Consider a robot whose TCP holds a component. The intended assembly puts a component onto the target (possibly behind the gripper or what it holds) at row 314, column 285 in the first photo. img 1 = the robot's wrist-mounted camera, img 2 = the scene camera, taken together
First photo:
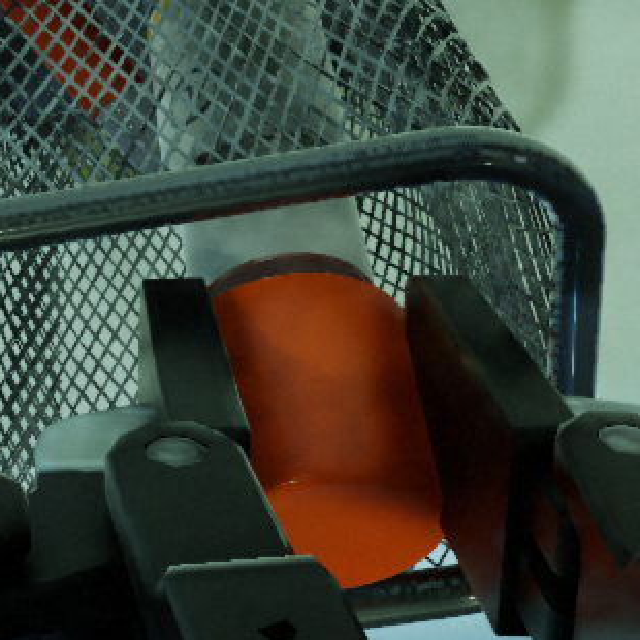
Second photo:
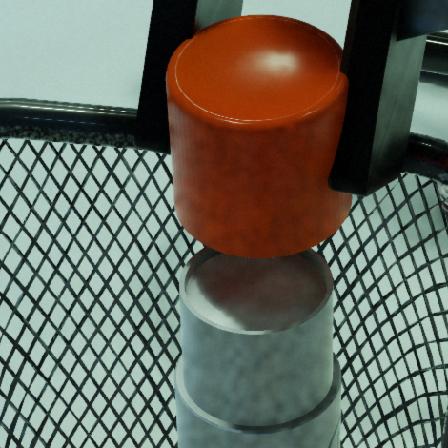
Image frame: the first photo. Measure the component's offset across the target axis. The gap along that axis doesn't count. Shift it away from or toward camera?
Away
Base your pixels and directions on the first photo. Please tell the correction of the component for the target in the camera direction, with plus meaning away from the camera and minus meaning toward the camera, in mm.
+8 mm
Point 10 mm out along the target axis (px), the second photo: (255, 231)
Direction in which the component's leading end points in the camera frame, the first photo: [-0.04, -0.72, 0.70]
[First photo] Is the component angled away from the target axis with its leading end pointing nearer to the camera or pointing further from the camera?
Nearer
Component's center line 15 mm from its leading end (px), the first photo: (310, 453)
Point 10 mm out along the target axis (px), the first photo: (297, 379)
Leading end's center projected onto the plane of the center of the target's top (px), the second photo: (263, 249)
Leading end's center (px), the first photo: (291, 340)
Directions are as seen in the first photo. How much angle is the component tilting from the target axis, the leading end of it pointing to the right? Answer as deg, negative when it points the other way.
1
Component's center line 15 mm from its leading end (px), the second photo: (259, 122)
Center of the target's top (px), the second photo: (256, 282)
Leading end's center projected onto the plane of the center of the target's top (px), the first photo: (278, 274)
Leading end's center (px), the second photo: (263, 198)
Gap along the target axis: 10 mm
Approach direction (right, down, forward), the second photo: [0.02, 0.74, 0.67]
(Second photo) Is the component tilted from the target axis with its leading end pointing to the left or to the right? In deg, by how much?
1° right
